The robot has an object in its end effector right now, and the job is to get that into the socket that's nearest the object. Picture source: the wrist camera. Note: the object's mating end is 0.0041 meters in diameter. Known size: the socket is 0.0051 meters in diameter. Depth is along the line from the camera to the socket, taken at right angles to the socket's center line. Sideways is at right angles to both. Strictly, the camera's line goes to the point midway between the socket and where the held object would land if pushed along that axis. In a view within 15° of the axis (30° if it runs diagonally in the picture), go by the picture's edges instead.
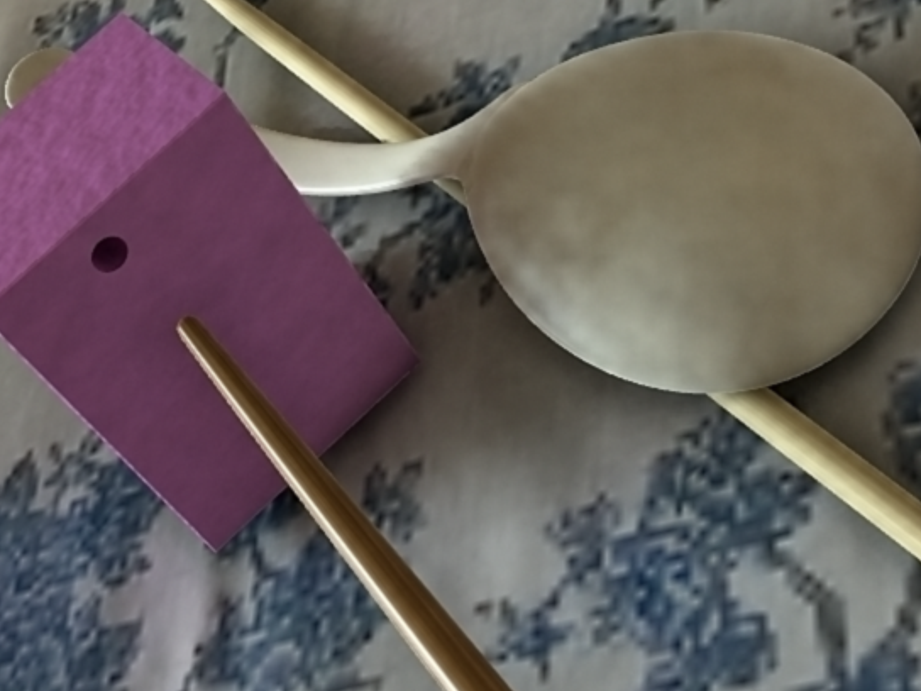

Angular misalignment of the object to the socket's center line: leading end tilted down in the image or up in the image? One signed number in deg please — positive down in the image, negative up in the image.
-5
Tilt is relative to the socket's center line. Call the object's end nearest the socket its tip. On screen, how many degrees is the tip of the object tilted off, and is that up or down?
5°, up
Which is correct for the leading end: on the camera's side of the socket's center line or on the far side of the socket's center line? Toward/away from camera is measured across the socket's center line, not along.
camera's side
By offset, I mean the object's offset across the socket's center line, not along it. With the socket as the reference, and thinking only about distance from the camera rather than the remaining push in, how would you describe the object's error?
Closer to the camera than the target
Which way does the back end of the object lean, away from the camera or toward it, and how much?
Away from the camera, 6 degrees.
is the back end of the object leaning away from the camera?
yes
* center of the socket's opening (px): x=109, y=254
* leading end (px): x=185, y=323
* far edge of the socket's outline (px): x=121, y=265
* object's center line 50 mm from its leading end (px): x=397, y=588
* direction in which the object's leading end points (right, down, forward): [-0.54, -0.61, 0.58]
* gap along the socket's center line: 0.0248 m
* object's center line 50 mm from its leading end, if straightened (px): x=406, y=535
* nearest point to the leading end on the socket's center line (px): x=197, y=339
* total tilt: 8°
